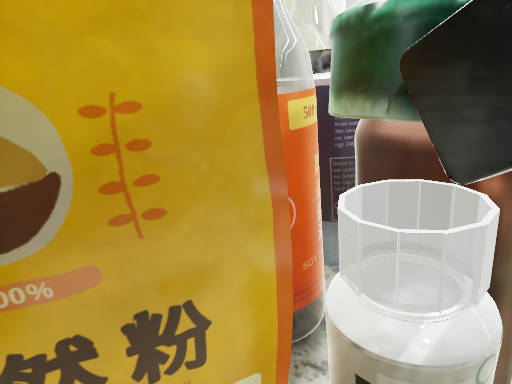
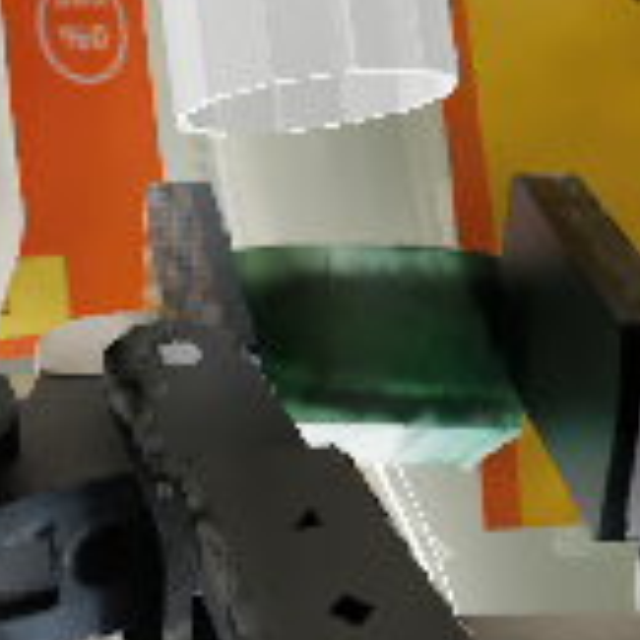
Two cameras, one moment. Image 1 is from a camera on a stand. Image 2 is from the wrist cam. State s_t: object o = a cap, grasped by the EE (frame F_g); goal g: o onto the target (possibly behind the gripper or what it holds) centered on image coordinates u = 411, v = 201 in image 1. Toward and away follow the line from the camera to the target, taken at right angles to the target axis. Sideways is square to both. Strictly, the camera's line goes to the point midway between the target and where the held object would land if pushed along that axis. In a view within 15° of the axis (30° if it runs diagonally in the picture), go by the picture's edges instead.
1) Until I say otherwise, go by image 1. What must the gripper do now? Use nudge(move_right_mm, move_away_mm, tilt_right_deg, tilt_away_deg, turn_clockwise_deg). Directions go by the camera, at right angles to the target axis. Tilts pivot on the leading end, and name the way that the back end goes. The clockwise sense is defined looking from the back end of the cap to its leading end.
nudge(-1.4, 0.8, -4, -6, 0)
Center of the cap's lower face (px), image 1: (423, 117)
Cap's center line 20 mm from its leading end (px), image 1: (435, 13)
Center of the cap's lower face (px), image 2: (337, 262)
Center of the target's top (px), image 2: (313, 104)
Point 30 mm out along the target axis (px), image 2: (348, 356)
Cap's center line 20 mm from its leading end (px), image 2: (340, 437)
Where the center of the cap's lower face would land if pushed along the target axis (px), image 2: (315, 101)
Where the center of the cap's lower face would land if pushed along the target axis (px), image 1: (418, 203)

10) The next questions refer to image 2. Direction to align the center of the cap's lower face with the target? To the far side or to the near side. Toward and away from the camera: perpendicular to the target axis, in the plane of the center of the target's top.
Far side

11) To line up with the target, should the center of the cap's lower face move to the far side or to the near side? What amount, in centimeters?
Far side, 0.2 cm
